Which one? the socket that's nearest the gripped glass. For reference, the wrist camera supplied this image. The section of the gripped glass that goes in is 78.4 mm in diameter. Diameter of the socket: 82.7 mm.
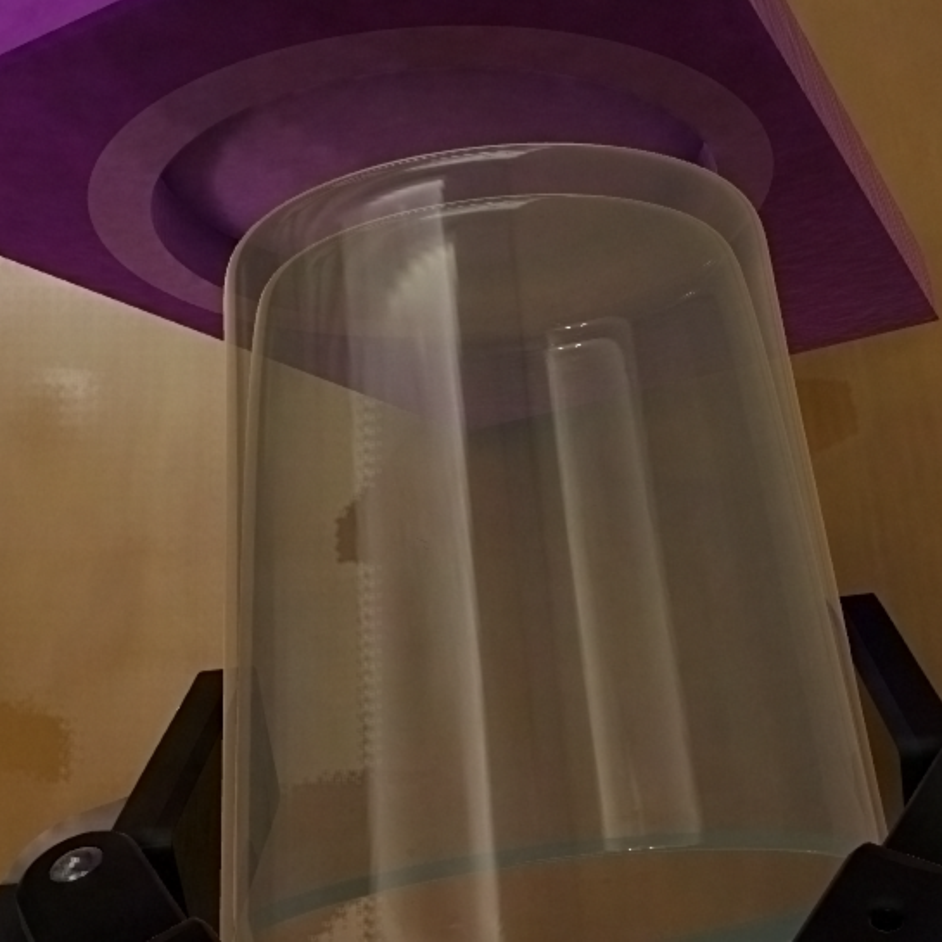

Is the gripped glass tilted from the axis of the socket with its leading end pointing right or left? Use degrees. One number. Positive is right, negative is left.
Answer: -0.7
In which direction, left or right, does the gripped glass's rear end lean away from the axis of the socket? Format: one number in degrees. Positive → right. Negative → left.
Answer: 0.7
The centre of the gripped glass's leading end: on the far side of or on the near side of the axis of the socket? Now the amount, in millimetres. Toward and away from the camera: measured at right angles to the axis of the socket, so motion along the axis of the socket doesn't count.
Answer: 0 mm
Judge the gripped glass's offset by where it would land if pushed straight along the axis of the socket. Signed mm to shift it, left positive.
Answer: 8 mm
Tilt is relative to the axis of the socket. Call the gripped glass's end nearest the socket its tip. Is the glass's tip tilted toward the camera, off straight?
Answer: Yes.
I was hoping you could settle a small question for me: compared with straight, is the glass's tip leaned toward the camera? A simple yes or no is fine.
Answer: Yes
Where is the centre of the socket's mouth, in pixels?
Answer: (442, 221)
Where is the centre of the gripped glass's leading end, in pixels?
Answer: (495, 245)
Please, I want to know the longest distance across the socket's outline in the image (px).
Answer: 568
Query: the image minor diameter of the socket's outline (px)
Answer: 252
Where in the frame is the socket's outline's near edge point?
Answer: (422, 67)
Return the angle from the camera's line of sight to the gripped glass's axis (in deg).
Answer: 69.1
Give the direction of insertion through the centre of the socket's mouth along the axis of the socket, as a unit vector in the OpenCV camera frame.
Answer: [-0.10, -0.92, 0.38]
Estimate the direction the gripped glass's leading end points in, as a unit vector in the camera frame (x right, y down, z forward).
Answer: [-0.11, -0.94, 0.33]
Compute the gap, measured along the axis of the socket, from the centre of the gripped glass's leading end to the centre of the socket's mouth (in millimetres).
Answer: 5
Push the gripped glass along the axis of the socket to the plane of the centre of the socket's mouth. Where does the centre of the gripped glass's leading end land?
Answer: (493, 218)
